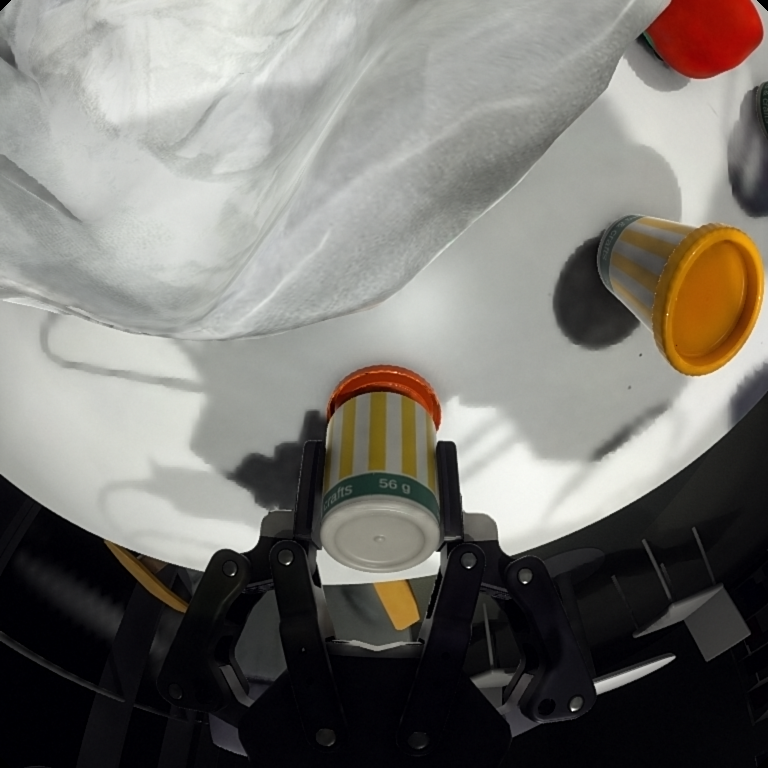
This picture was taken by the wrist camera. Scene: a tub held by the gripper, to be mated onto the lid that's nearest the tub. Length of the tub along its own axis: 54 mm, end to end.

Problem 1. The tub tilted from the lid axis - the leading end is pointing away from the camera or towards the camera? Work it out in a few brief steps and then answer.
If it were straight, the tub would be seen about 42° from end-on
It's seen about 38° from end-on
Its back end leans 42 - 38 = 4° towards the camera, so its leading end points away from the camera
Final answer: away
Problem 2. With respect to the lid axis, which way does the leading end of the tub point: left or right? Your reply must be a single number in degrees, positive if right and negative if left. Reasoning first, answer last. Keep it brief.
Leading end at x=381, y=439
50 mm back along its center line: x=379, y=533
If it were straight, that would be at x=378, y=540
The difference has a component of 0.8 px right
At about 3.13 px/mm, that's 0.8 / 3.13 = 0.3 mm
Its back end leans asin(0.3 / 50) = 0° that way
Final answer: 0
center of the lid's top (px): x=383, y=421
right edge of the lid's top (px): x=431, y=422
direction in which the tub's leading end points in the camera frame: [0.01, -0.48, 0.87]
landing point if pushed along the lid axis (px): x=381, y=422
